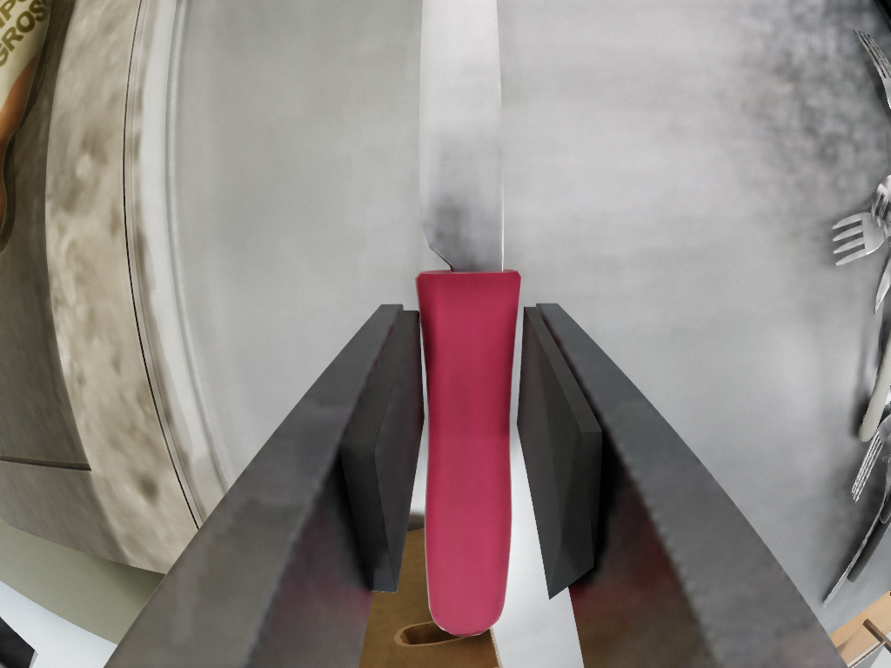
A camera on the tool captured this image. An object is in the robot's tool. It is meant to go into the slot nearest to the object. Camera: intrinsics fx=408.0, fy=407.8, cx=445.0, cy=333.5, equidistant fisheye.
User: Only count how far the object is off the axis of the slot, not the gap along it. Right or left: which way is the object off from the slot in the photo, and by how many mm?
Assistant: Right, 9.0 mm

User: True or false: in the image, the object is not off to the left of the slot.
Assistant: True

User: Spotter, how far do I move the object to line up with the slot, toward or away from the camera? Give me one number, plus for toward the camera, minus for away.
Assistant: -7.2 mm

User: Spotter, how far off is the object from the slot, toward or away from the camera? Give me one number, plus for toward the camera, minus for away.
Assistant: +7.2 mm

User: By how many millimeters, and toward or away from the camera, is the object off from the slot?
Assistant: 7.2 mm toward the camera.

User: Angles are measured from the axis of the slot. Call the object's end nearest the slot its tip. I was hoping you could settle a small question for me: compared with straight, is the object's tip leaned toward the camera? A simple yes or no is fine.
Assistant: No

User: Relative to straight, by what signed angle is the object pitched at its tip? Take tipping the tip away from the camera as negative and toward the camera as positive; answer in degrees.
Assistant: -13°

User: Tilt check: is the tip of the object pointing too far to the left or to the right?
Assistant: left

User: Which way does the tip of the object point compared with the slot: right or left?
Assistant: Left

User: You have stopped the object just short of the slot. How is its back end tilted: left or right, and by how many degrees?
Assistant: Right, 10°
